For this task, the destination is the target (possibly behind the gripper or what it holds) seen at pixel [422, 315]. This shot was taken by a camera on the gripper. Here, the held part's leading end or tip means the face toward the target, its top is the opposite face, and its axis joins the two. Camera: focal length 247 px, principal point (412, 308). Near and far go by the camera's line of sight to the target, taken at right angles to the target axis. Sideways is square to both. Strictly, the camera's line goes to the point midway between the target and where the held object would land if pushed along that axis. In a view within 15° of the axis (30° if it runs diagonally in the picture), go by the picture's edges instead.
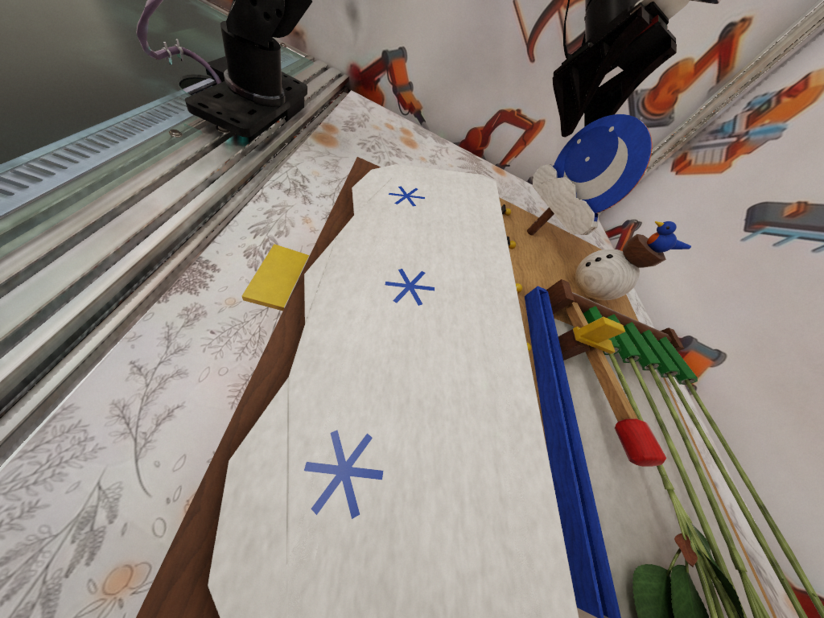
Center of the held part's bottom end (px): (411, 291)
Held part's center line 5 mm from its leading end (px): (411, 286)
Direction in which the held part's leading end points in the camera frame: [-0.07, 0.56, 0.82]
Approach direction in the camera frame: [-0.36, 0.51, 0.78]
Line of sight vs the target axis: 39°
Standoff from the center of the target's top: 23 mm
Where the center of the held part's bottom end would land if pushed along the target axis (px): (399, 310)

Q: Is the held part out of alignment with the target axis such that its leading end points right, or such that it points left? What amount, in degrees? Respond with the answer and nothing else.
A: 16° right

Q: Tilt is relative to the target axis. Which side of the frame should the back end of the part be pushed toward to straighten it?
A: Right
